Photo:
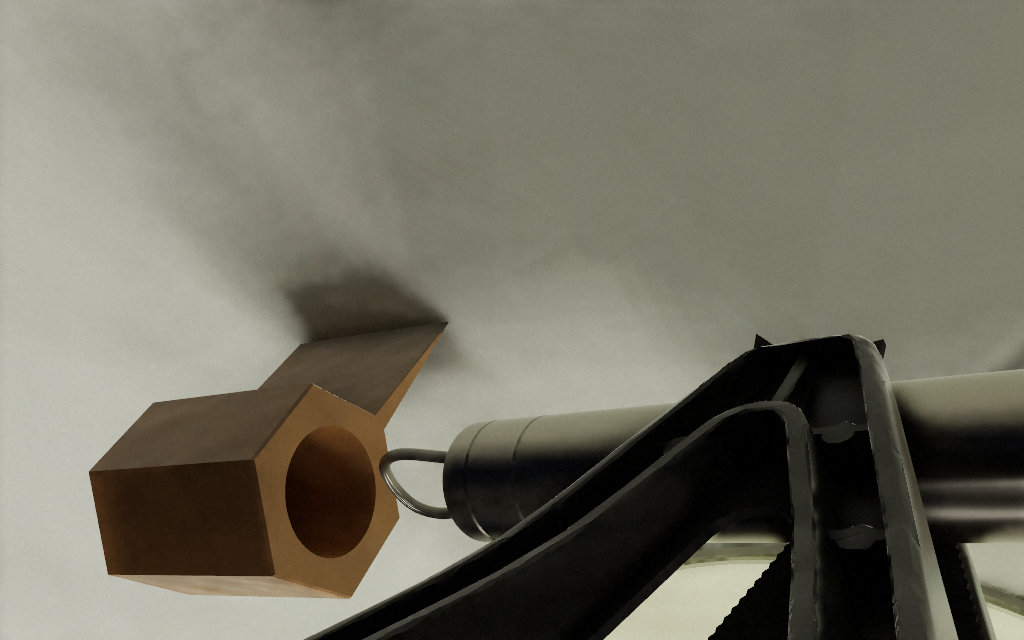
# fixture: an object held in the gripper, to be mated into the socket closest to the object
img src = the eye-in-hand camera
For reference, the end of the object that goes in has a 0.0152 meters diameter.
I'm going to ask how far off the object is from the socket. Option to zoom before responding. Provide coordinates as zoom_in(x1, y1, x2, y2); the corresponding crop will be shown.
zoom_in(150, 30, 760, 640)
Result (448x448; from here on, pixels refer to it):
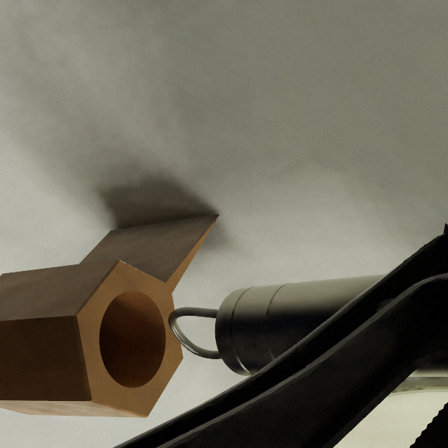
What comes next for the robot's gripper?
Swing the object's tail end 6.8 degrees further from the camera, pivoting on its leading end. Move the object 0.60 cm further from the camera. Then slide it straight in.
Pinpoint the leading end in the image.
x=176, y=334
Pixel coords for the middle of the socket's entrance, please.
x=134, y=338
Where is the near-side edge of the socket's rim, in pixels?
x=99, y=340
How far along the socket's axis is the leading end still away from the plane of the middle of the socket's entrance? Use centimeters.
1.61 cm
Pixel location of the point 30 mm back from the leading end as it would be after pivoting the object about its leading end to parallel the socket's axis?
x=315, y=327
